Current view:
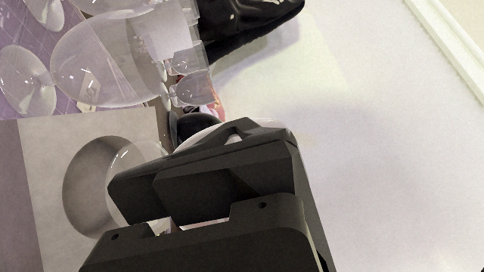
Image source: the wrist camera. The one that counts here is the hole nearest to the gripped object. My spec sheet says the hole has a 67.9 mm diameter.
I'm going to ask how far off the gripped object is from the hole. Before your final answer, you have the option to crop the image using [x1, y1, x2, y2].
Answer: [20, 72, 220, 272]
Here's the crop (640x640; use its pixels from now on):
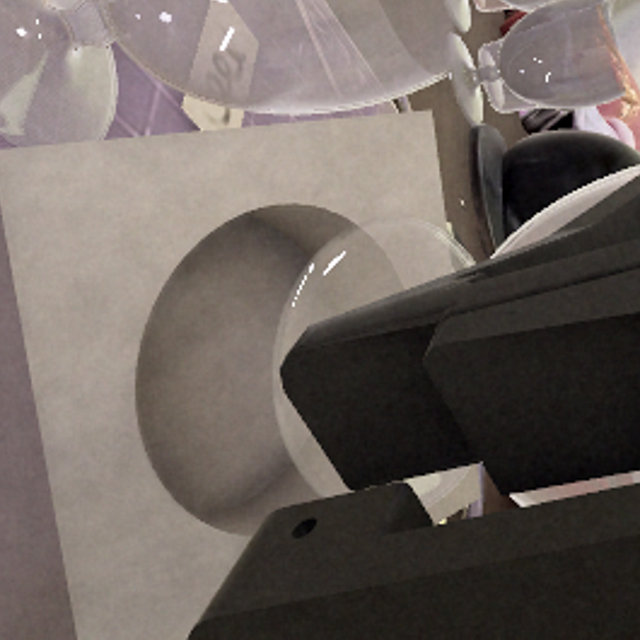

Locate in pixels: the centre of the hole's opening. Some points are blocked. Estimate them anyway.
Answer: (294, 366)

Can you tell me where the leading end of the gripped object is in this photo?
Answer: (399, 364)

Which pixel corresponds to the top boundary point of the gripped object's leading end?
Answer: (411, 218)

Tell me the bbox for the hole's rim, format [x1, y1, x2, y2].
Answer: [135, 204, 414, 536]

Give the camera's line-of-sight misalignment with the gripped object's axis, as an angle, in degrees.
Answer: 43

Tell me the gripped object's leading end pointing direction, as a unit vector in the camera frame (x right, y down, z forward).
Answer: [-0.86, 0.09, 0.50]

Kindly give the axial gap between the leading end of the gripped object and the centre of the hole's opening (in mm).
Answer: 6.5

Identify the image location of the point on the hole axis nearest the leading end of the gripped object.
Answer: (316, 368)

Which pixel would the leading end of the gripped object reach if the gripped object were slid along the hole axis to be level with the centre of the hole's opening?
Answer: (378, 363)

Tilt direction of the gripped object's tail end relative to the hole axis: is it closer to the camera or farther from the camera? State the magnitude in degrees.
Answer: 2 deg closer

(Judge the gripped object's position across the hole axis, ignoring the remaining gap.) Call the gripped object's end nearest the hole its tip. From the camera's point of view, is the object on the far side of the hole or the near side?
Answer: The far side

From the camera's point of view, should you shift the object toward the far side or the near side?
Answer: The near side
